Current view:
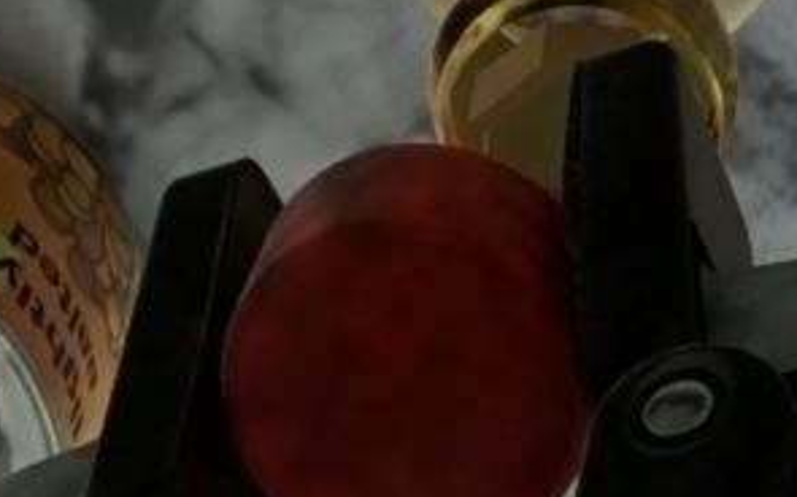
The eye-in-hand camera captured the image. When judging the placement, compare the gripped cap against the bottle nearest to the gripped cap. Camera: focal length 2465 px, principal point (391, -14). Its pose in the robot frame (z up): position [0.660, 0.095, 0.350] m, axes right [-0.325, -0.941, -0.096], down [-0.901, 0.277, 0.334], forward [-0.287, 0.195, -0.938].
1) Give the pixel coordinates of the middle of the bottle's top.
(581, 179)

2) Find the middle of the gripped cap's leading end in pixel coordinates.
(429, 307)

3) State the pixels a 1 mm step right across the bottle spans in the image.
12.9

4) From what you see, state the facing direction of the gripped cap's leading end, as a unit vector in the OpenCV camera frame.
[0.12, -0.31, 0.94]

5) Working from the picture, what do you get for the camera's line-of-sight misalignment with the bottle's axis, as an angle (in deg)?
24.0

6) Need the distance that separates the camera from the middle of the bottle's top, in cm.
19.2 cm

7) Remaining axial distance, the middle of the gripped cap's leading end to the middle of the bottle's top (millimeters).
23.0 mm

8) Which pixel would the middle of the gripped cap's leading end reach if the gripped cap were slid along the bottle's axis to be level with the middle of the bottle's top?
(453, 172)

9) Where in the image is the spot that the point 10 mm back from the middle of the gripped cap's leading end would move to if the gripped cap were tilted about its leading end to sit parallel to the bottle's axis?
(417, 377)

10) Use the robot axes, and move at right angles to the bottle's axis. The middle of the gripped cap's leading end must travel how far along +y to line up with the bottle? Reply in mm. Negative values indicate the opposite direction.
-9.3

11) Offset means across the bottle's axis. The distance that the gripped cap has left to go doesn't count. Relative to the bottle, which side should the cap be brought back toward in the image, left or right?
Right

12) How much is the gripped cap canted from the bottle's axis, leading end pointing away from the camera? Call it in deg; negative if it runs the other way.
+1.4

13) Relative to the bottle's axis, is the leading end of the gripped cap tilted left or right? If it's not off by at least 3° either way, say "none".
none

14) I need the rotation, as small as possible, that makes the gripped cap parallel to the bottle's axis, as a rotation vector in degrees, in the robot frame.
[1, -2, 0]

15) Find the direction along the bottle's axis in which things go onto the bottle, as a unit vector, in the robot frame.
[0.00, 0.00, -1.00]

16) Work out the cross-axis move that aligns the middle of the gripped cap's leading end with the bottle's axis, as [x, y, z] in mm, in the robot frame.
[-3.4, -9.3, 0.0]
